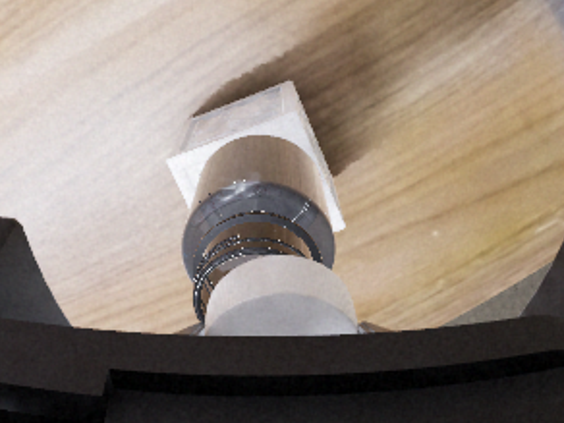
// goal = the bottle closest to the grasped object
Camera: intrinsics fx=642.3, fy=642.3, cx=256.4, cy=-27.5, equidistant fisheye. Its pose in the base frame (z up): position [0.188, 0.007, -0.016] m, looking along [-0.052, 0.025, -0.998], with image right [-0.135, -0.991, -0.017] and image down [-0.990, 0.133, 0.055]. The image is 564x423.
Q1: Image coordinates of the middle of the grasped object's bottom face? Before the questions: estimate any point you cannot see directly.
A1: (280, 317)
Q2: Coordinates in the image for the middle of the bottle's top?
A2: (256, 303)
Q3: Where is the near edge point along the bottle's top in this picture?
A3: (256, 248)
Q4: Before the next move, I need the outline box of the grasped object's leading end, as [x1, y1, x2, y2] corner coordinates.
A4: [206, 254, 353, 372]
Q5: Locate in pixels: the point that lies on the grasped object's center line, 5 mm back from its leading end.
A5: (280, 327)
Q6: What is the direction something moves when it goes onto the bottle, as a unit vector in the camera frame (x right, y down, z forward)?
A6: [0.02, -0.06, 1.00]
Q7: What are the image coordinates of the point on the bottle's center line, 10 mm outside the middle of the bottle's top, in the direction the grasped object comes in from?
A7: (255, 324)
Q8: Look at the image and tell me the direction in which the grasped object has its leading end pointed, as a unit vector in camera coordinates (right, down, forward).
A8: [0.01, -0.04, 1.00]
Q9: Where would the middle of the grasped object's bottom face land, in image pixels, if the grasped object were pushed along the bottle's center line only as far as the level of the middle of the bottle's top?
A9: (280, 308)
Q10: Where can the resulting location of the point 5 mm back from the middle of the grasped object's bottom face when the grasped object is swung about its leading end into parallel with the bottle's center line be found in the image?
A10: (280, 327)
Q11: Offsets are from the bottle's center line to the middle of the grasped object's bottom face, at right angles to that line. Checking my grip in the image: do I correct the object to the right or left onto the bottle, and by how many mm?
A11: Left, 6.2 mm
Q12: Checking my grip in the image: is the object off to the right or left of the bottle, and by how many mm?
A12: Right, 6.2 mm
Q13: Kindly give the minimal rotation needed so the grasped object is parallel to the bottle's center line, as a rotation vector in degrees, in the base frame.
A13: [0, -1, 0]
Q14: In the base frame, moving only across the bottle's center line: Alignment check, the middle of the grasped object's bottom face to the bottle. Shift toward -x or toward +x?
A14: +x
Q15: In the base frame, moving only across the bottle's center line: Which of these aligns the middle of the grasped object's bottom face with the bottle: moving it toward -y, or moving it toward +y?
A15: +y
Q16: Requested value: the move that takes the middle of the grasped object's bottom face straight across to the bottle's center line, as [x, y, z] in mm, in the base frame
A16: [2.3, 5.9, 0.0]
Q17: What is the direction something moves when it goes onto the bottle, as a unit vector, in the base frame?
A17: [0.00, 0.00, -1.00]
